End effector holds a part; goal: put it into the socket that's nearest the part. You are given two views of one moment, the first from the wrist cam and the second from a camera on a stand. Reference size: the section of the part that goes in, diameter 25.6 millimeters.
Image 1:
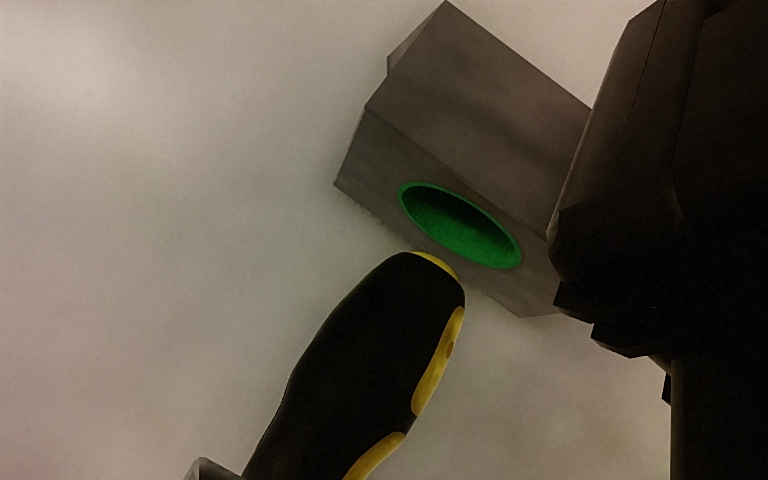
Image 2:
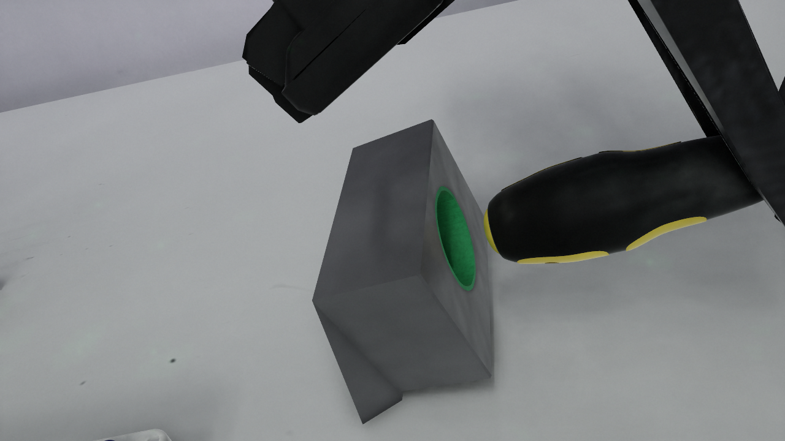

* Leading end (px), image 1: (439, 262)
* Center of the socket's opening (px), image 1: (456, 227)
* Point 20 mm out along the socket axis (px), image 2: (526, 219)
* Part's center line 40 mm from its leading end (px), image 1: (331, 427)

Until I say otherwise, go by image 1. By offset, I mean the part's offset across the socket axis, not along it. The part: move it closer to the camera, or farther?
Closer

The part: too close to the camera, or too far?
Too far
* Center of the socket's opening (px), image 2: (456, 237)

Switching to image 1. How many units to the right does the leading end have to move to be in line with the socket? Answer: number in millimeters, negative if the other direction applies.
-1

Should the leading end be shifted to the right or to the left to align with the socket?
Left
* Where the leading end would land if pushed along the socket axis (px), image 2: (459, 239)
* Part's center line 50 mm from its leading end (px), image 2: (684, 183)
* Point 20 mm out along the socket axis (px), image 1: (407, 304)
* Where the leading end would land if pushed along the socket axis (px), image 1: (457, 233)
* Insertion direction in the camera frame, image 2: [-0.88, 0.26, 0.39]
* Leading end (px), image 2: (486, 232)

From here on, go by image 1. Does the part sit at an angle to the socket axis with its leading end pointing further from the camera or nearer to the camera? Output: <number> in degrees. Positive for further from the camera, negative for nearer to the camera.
-1

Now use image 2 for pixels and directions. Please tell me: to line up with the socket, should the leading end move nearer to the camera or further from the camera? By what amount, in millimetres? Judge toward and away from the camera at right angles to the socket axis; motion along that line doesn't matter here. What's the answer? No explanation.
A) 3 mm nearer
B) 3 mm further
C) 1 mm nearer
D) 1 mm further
A

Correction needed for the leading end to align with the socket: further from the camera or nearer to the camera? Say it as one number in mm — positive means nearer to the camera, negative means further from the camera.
3

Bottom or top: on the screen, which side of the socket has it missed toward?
bottom

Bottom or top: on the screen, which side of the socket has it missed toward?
bottom
